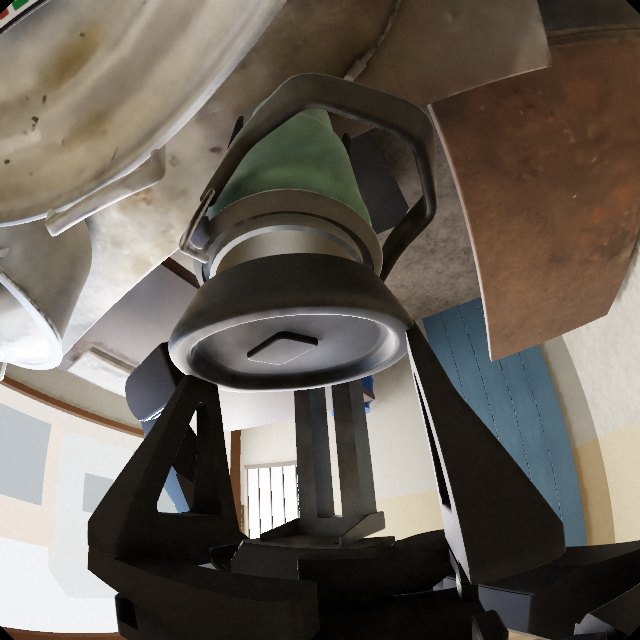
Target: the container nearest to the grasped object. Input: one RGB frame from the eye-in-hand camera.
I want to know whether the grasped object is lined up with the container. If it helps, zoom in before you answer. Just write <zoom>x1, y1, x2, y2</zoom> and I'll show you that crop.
<zoom>130, 120, 410, 400</zoom>
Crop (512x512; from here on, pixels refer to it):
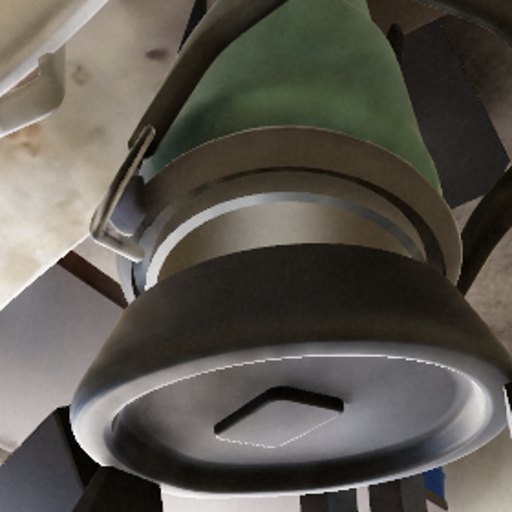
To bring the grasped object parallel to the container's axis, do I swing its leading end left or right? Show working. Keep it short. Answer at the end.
Leading end at (287, 358)
10 mm back along its center line: (290, 402)
If it were straight, that would be at (287, 399)
The difference has a component of 2.9 px right
At about 4.99 px/mm, that's 2.9 / 4.99 = 0.6 mm
Its tail end leans asin(0.6 / 10) = 3° that way, so its leading end points left
Answer: Right
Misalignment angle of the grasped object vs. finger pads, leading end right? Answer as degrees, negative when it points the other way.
0
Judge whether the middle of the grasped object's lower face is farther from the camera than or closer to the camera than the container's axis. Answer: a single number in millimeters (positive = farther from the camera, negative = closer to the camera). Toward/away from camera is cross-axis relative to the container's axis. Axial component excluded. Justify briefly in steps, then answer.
Leading end at (287, 358), container at (288, 306)
Gap along the axis ≈ 20.0 mm
Pushed straight on, it lands at (287, 286)
Its miss has a component of 19.5 px closer to the camera
Scale that way ≈ 2.78 px/mm
Offset = 19.5 / 2.78 = 7.0 mm
Answer: -7.0
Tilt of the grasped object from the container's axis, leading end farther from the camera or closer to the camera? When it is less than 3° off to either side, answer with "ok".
Closer
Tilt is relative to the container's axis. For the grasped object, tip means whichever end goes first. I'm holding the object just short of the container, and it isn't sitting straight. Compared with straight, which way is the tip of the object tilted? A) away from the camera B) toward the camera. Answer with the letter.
B
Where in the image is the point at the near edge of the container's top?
(289, 191)
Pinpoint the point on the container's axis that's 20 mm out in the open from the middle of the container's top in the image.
(288, 376)
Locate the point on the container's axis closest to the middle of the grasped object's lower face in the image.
(288, 376)
